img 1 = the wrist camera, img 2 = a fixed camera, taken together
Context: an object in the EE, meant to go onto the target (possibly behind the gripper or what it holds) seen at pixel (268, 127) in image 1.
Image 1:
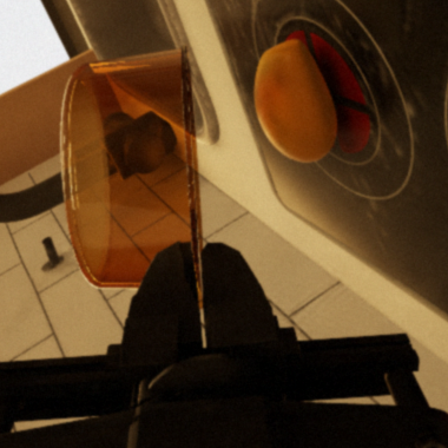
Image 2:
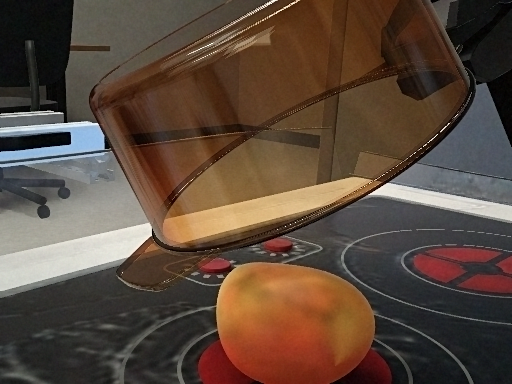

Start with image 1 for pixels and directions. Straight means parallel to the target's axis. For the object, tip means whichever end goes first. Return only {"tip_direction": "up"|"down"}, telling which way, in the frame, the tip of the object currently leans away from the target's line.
{"tip_direction": "down"}
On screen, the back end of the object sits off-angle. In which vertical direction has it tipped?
Up
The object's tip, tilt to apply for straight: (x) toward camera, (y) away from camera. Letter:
y
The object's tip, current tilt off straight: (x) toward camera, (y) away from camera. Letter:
x
